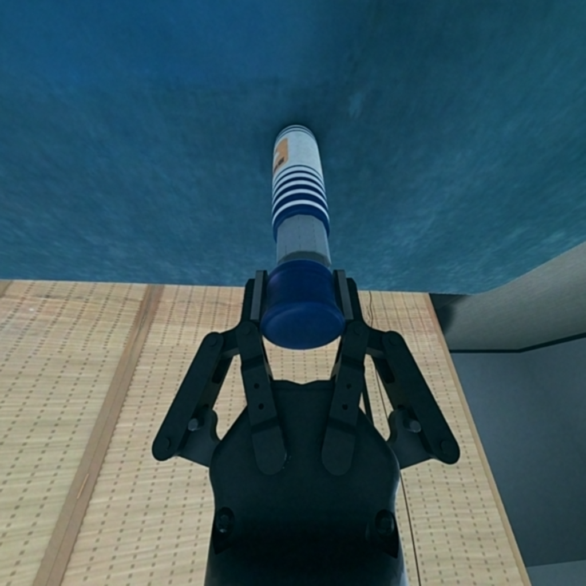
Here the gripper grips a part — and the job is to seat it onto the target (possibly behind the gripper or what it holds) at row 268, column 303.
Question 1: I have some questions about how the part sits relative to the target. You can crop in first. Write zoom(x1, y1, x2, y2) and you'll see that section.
zoom(250, 230, 410, 390)
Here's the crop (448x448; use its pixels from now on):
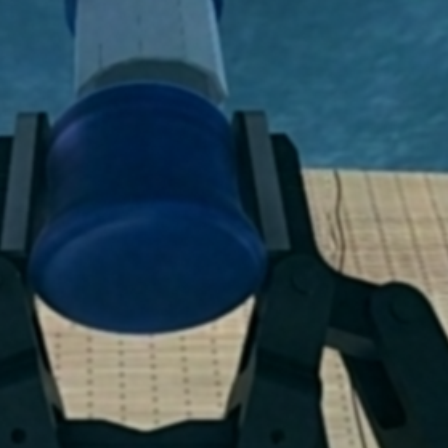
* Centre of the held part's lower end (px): (140, 154)
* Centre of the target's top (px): (149, 106)
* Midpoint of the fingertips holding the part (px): (140, 144)
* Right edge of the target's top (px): (226, 101)
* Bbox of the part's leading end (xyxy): [46, 81, 234, 211]
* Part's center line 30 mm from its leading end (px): (146, 254)
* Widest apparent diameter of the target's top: 153 px
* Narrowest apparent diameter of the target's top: 92 px
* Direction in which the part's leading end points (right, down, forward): [-0.02, -0.75, 0.66]
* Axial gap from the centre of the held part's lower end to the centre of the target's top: 15 mm
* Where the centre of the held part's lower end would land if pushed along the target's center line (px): (137, 105)

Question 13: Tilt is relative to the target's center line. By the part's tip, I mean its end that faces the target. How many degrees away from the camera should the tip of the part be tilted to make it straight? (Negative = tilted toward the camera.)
-11°

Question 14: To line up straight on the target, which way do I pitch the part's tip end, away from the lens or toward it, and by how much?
Toward the lens, 11°

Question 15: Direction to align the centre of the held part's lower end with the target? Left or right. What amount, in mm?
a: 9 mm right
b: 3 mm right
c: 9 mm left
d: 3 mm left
b
